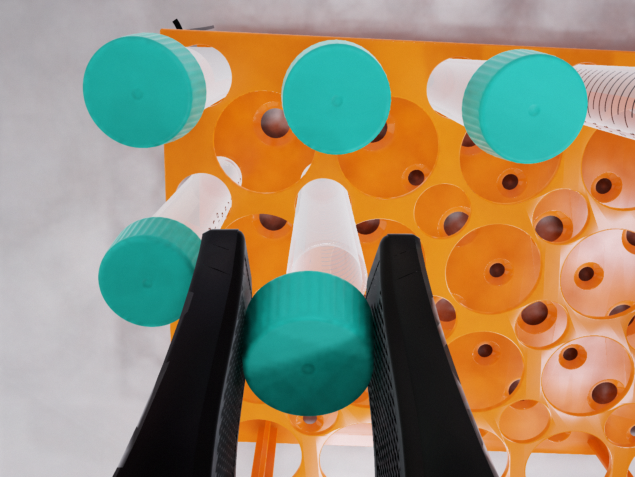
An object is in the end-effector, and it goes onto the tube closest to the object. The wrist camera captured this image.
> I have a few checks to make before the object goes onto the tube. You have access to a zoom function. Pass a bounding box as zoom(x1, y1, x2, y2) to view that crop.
zoom(150, 130, 430, 410)
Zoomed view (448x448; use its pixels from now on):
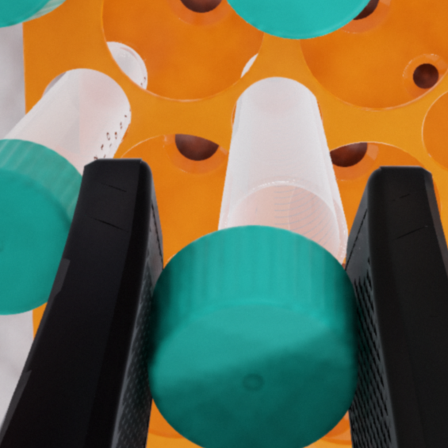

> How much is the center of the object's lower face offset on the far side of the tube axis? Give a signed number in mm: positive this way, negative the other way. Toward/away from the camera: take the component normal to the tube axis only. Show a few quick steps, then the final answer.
Leading end at [254, 311], tube at [282, 239]
Gap along the axis ≈ 21.1 mm
Pushed straight on, it lands at [256, 236]
Its miss has a component of 3.3 px closer to the camera
Scale that way ≈ 7.43 px/mm
Offset = 3.3 / 7.43 = 0.4 mm
Answer: -0.4

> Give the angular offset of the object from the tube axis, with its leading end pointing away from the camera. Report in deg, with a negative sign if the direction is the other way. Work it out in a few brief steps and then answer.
If it were straight, the object would be seen about 26° from end-on
It's seen about 37° from end-on
Its tail end leans 37 - 26 = 11° farther from the camera, so its leading end points closer to the camera
Answer: -11
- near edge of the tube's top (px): [282, 176]
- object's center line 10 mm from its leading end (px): [253, 375]
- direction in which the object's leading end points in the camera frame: [0.00, -0.48, 0.88]
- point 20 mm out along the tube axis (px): [285, 309]
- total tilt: 11 deg
